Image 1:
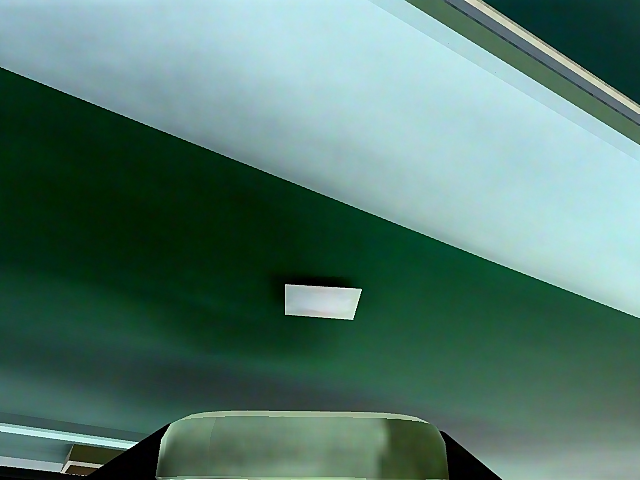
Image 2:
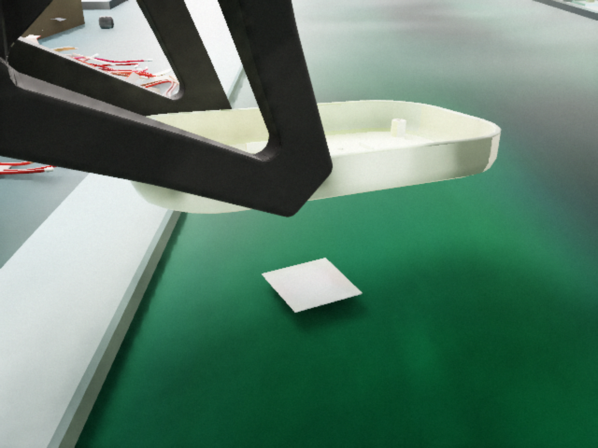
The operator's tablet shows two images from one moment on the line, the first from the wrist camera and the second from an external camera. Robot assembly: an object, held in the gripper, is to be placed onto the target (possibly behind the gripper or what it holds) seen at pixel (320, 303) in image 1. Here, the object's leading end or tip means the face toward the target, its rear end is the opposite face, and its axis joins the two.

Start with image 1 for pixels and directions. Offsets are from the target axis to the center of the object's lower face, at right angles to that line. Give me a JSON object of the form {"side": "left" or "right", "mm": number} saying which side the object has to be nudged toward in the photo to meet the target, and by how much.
{"side": "right", "mm": 2}
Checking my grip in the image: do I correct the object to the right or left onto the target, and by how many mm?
Right, 2 mm
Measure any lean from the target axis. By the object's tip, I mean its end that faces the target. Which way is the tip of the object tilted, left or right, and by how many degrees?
Left, 4 degrees
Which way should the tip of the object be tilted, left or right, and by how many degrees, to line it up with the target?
Right, 4 degrees
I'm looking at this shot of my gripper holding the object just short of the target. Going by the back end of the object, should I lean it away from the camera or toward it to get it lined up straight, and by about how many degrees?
Toward the camera, 4°
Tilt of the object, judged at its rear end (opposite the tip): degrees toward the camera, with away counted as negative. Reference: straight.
-4°
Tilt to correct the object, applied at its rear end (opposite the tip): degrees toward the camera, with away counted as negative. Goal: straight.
4°
